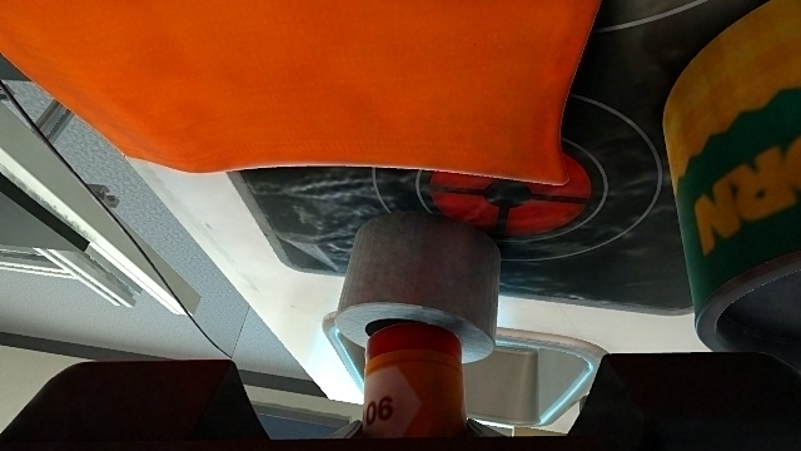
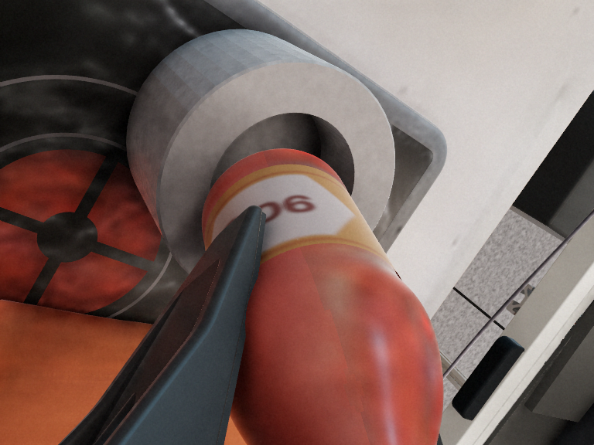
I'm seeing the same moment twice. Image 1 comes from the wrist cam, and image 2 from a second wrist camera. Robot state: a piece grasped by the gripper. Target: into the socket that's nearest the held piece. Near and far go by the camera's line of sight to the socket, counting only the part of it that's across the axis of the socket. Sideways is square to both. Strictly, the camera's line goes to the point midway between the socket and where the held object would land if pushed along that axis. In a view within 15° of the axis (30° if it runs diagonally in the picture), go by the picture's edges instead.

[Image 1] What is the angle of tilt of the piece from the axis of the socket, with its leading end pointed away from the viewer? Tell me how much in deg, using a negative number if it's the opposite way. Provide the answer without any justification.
9
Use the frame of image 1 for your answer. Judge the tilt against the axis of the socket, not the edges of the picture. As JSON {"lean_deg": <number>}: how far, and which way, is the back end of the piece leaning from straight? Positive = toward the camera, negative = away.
{"lean_deg": 9}
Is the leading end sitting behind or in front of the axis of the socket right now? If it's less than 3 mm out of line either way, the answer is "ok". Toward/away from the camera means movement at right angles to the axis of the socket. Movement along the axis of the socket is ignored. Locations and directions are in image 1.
in front
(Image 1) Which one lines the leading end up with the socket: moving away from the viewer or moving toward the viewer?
away
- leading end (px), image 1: (413, 342)
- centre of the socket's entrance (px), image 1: (413, 338)
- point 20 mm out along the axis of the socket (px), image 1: (404, 392)
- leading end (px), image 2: (275, 214)
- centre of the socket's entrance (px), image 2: (285, 189)
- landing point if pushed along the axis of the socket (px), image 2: (270, 207)
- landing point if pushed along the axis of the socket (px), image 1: (414, 333)
